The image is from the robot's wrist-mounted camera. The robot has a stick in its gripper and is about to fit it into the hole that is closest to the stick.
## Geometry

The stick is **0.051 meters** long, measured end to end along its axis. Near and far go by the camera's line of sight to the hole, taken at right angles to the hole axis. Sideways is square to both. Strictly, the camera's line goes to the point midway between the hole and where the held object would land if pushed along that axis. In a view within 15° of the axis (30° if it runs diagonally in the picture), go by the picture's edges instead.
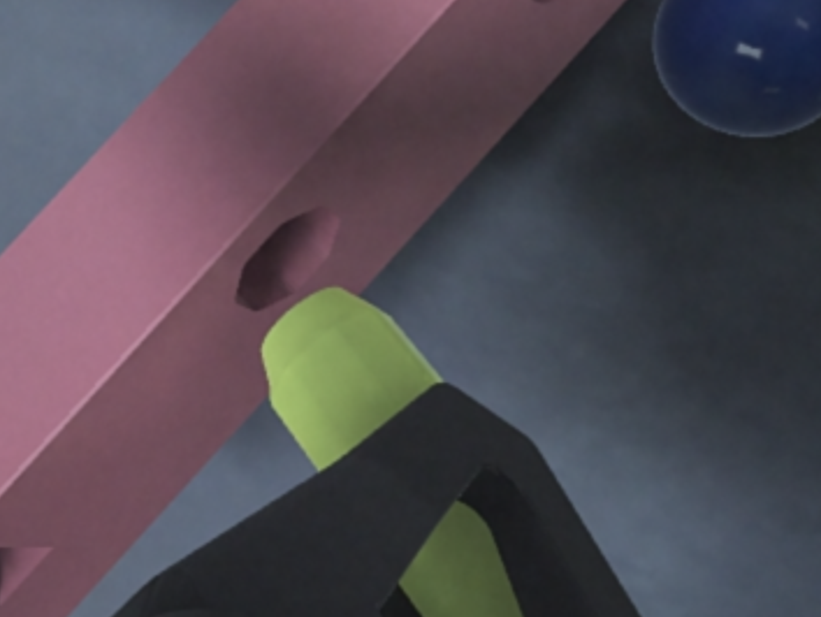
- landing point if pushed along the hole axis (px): (246, 261)
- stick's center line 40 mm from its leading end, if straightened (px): (525, 560)

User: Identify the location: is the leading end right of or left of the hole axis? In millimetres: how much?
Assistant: left, 4.5 mm
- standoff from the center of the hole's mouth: 12.4 mm
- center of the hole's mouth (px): (288, 259)
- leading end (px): (302, 321)

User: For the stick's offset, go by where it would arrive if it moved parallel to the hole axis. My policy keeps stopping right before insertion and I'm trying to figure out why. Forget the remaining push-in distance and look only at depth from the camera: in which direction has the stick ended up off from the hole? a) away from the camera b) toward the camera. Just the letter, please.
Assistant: b

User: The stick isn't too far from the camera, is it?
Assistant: No, it isn't.
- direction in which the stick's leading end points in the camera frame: [-0.59, -0.64, 0.49]

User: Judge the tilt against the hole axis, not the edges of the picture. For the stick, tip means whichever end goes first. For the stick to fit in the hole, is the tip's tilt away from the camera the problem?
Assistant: No

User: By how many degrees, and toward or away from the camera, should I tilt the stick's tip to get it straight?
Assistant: 2.8 degrees, away from the camera.
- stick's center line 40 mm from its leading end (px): (504, 583)
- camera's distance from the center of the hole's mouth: 15.4 cm
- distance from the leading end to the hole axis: 10.2 mm
